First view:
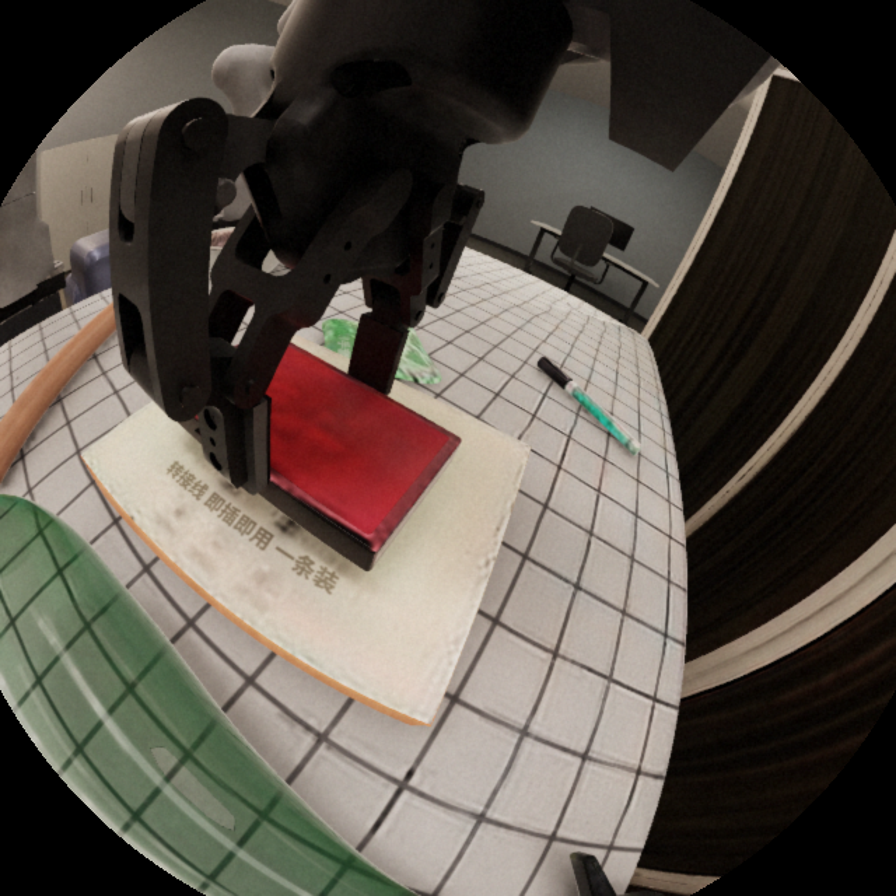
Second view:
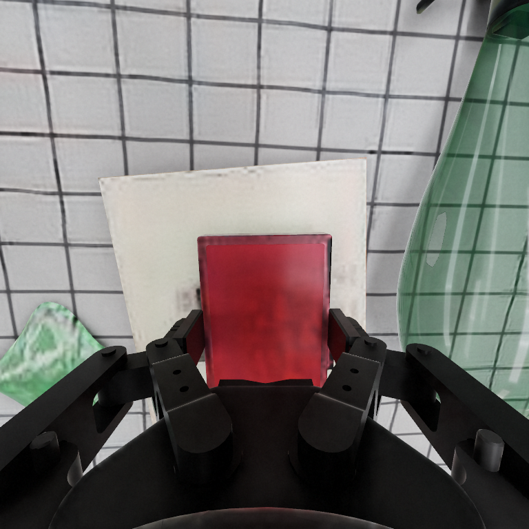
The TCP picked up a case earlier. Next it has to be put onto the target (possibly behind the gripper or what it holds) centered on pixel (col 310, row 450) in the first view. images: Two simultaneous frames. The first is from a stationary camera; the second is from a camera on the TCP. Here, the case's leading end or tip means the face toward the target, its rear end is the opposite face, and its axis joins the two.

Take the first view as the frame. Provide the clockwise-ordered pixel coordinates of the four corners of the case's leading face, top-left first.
(159, 405), (269, 352), (453, 460), (367, 575)

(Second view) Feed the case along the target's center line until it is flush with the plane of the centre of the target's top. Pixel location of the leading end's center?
(264, 316)

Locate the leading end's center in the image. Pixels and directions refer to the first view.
(299, 432)

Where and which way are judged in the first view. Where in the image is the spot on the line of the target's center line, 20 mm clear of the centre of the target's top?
(311, 419)

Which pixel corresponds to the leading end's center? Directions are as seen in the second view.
(266, 329)

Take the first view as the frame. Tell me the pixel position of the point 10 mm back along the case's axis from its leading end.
(301, 414)

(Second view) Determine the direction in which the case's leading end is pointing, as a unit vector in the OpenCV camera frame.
[0.00, -0.20, 0.98]

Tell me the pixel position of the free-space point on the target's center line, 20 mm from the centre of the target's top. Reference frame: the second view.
(252, 332)

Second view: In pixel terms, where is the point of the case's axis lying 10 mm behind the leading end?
(266, 336)

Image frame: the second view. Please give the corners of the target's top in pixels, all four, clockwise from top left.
(95, 177), (367, 155), (366, 422), (157, 450)

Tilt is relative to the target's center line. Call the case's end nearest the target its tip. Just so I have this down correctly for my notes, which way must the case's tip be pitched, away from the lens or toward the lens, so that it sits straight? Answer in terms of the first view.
Away

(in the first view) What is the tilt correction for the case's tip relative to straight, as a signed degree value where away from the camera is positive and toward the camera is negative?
+3°

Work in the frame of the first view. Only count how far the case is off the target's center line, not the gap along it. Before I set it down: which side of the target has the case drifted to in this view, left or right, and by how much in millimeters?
Left, 5 millimeters

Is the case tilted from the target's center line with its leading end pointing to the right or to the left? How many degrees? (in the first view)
4° left

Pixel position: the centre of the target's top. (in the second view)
(251, 318)

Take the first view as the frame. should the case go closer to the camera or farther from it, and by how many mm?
farther from the camera, 7 mm

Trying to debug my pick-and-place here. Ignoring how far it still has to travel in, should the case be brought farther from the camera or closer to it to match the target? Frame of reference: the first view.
Farther

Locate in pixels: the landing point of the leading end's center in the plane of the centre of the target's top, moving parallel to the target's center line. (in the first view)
(299, 461)

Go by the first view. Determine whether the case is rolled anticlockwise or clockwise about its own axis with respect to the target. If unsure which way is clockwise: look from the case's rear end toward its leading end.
Clockwise

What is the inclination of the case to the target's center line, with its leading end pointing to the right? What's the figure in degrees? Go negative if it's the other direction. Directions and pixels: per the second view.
+4

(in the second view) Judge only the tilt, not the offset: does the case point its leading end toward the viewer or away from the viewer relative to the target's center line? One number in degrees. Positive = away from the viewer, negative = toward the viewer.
+1
